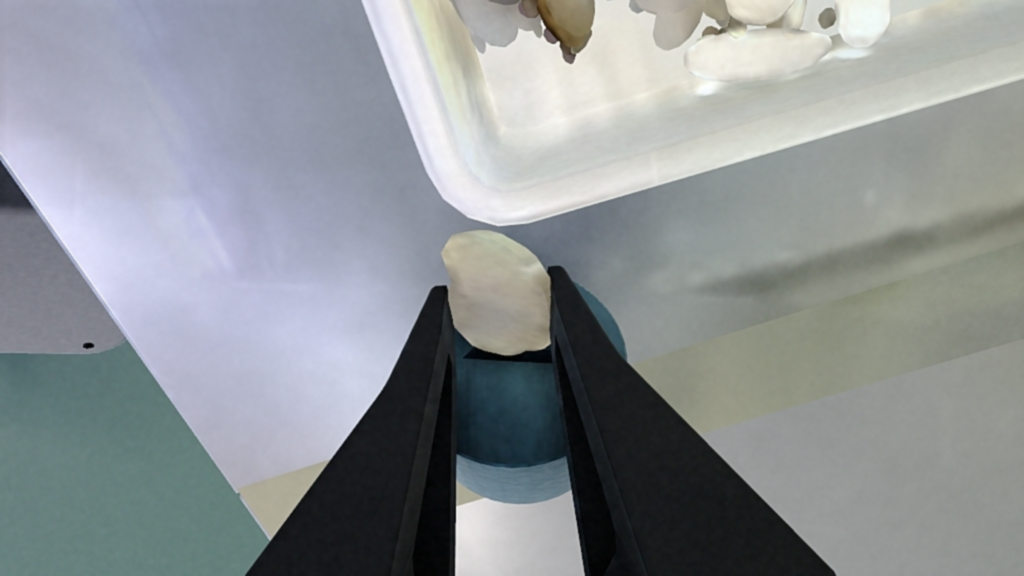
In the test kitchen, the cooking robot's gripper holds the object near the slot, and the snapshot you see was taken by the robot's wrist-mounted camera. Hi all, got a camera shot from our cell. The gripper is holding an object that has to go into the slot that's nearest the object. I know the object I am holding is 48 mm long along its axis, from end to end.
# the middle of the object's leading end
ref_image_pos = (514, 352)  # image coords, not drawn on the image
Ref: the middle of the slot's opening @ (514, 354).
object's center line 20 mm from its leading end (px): (501, 310)
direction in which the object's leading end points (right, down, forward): [0.15, 0.58, 0.80]
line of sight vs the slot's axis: 28.9°
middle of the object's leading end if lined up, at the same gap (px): (514, 352)
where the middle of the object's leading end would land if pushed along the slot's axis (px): (514, 354)
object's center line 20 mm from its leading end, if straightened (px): (509, 309)
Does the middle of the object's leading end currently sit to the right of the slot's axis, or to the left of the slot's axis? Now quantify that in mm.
0.0 mm
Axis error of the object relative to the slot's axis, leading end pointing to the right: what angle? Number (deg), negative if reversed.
5.2
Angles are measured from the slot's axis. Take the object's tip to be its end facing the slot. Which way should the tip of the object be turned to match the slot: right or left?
Left
